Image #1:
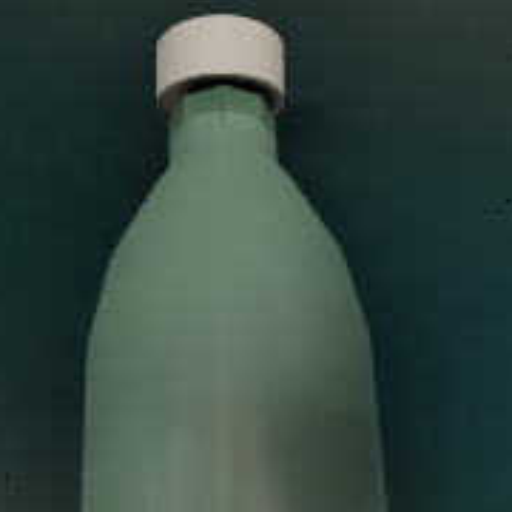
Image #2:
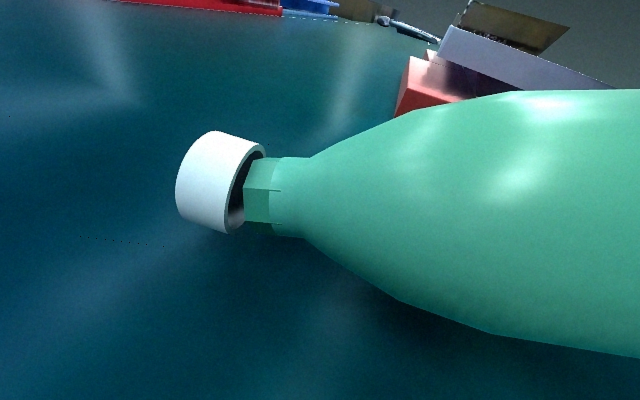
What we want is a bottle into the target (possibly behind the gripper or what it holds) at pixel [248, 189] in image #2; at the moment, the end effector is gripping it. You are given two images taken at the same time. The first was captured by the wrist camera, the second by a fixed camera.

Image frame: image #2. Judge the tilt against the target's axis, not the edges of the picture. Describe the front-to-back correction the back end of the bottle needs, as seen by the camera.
Leaning away from the camera
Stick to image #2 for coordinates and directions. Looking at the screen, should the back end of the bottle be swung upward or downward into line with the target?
downward
